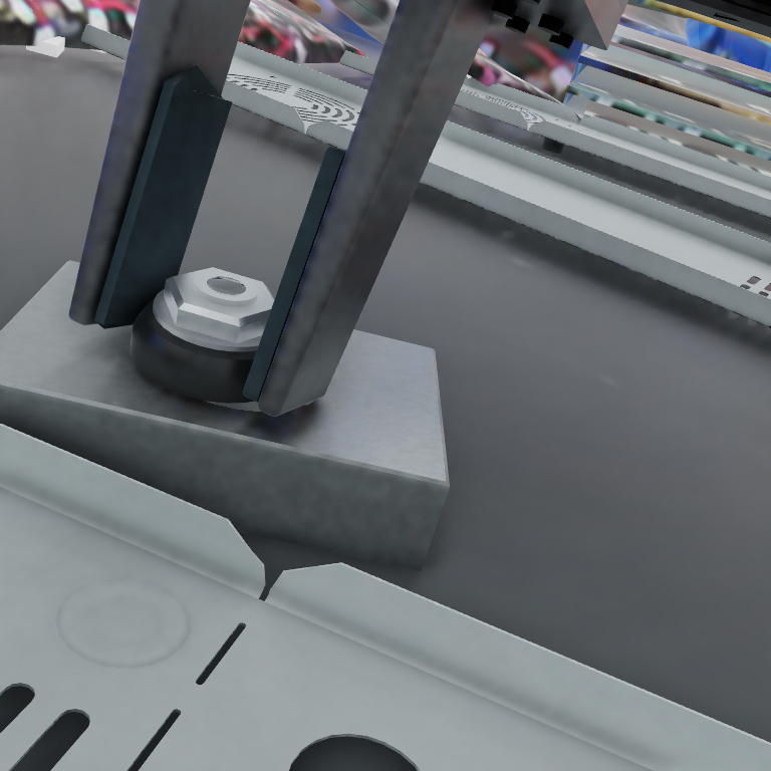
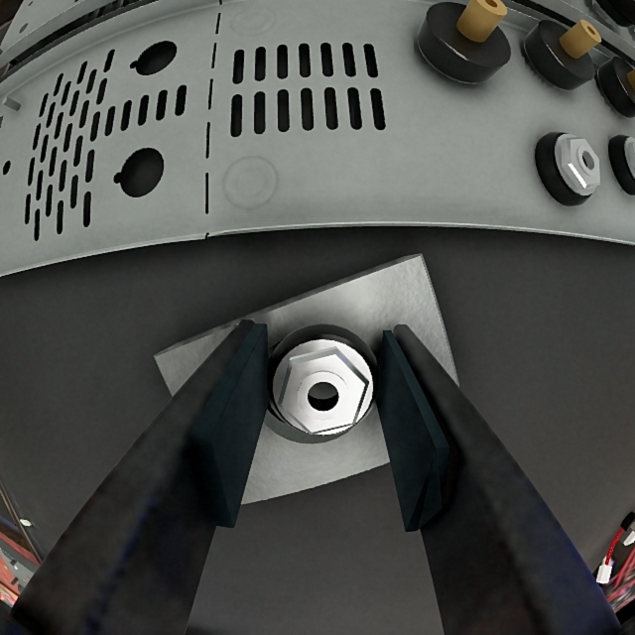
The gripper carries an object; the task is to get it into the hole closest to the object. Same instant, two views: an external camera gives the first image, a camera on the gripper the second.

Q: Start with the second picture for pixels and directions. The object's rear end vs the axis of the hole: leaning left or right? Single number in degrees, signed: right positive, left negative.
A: -1

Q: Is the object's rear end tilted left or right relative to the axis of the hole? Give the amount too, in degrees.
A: 1° left

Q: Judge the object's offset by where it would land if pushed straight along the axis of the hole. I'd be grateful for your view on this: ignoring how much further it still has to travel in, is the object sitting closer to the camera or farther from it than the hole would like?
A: closer

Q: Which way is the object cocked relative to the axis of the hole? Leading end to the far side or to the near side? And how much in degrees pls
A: 4° to the far side

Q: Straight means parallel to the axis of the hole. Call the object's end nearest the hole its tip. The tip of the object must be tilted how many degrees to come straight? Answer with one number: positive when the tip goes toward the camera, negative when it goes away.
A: +4°
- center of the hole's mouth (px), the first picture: [238, 366]
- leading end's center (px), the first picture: [212, 358]
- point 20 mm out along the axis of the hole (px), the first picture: [259, 268]
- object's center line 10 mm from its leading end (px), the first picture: [221, 310]
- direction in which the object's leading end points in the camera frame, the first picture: [-0.25, 0.84, 0.48]
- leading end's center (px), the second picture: [322, 378]
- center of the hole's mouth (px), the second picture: [310, 392]
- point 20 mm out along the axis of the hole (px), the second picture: [310, 425]
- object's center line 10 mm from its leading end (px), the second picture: [323, 389]
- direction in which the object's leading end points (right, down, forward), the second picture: [0.00, -0.07, 1.00]
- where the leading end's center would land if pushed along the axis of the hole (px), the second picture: [322, 376]
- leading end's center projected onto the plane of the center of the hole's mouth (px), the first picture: [210, 367]
